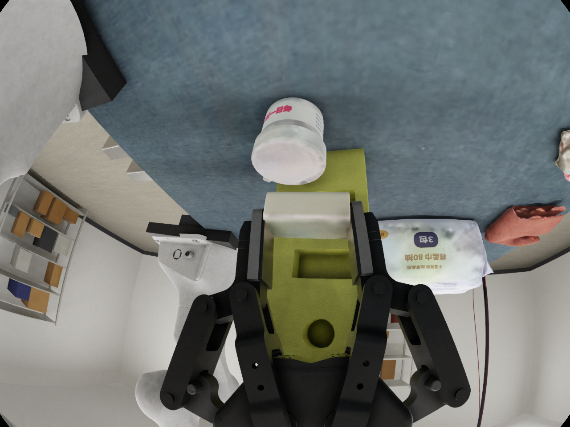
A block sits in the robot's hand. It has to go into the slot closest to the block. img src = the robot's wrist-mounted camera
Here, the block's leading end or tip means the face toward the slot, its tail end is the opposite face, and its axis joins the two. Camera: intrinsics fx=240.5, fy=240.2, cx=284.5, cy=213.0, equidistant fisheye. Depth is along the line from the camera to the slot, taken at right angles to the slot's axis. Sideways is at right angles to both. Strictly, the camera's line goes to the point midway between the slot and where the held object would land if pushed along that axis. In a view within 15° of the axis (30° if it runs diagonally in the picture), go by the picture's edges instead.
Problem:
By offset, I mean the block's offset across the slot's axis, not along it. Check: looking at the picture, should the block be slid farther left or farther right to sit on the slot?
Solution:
Farther left
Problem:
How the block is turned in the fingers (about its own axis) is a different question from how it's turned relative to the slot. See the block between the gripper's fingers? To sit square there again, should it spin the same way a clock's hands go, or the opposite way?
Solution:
It should spin the opposite way to a clock's hands, by 5.9°.
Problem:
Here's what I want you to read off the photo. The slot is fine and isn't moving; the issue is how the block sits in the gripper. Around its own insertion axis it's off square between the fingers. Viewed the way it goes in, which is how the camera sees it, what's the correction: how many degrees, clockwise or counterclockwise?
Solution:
5.9 degrees counterclockwise
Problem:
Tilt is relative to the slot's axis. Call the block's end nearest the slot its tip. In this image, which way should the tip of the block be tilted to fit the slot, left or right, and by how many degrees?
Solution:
Right, 8.0 degrees
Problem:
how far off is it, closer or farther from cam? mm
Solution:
farther, 7.3 mm
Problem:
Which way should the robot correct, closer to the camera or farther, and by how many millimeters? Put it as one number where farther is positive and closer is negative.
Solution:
-7.3 mm
